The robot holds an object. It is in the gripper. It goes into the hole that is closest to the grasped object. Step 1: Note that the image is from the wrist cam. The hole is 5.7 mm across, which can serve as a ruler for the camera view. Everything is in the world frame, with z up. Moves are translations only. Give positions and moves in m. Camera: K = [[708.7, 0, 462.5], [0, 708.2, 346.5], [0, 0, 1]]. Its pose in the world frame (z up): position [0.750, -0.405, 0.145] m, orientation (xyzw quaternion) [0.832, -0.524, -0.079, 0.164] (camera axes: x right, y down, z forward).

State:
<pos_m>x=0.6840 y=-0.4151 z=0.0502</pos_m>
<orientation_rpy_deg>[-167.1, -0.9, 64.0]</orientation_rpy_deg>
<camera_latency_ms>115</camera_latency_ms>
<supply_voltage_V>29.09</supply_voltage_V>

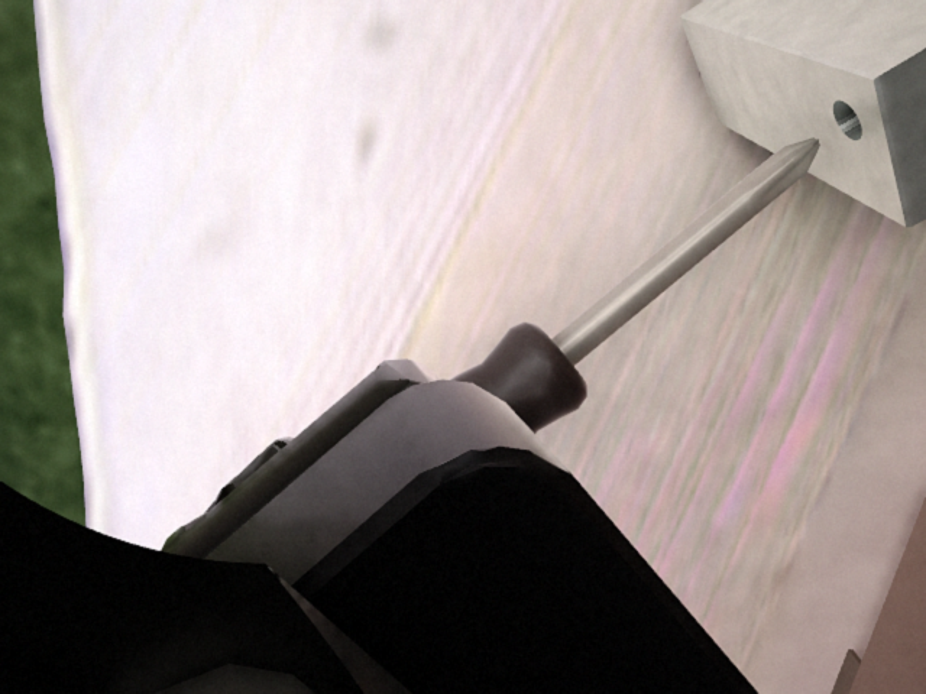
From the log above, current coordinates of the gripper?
x=0.6840 y=-0.4151 z=0.0502
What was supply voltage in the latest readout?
29.09 V
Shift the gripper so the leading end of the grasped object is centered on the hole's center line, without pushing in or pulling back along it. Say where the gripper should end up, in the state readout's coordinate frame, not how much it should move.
x=0.6851 y=-0.4134 z=0.0552
